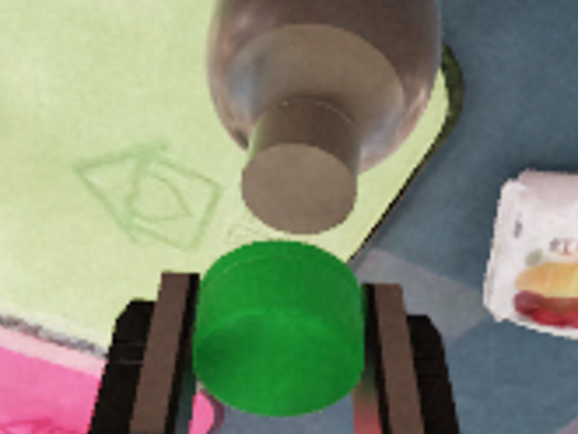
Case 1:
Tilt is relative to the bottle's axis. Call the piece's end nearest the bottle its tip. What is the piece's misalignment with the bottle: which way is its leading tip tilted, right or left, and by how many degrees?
Left, 6 degrees

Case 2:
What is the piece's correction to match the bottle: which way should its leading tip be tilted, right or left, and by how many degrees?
Right, 6 degrees

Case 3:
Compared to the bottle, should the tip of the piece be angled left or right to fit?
Right.

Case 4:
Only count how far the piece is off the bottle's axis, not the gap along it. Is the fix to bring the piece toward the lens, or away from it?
Away from the lens, 1.8 mm.

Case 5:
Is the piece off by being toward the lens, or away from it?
Toward the lens, 1.8 mm.

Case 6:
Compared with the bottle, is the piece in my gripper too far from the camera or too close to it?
It's too close to the camera.

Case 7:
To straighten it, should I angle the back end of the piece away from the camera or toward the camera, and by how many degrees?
Away from the camera, 4 degrees
